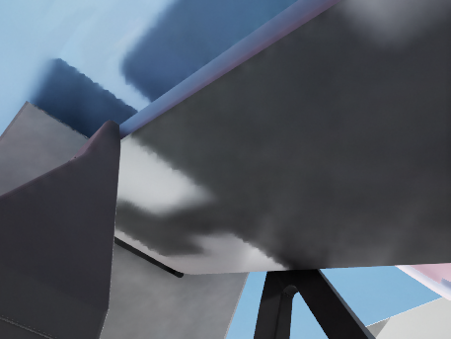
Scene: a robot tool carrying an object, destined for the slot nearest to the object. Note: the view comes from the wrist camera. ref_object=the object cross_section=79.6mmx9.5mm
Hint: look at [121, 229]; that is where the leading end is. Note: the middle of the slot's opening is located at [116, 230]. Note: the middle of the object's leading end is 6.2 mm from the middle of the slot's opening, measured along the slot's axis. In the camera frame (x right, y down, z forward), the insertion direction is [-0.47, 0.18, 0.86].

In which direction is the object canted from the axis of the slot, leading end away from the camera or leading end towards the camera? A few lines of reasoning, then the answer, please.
Leading end at [121, 229]
50 mm back along its center line: [185, 213]
If it were straight, that would be at [165, 220]
The difference has a component of 22.3 px away from the camera
At about 2.6 px/mm, that's 22.3 / 2.6 = 8.6 mm
Its tail end leans asin(8.6 / 50) = 10° that way, so its leading end points towards the camera
Answer: Towards
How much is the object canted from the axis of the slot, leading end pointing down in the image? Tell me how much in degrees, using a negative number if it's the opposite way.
1
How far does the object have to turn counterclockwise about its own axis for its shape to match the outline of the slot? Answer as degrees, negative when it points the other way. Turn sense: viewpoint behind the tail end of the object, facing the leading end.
-1
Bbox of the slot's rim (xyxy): [28, 175, 190, 279]
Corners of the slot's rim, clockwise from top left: [42, 175], [190, 258], [181, 279], [28, 197]
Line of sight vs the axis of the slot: 17°
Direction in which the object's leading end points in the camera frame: [-0.61, 0.22, 0.76]
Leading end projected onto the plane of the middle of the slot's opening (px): [116, 230]
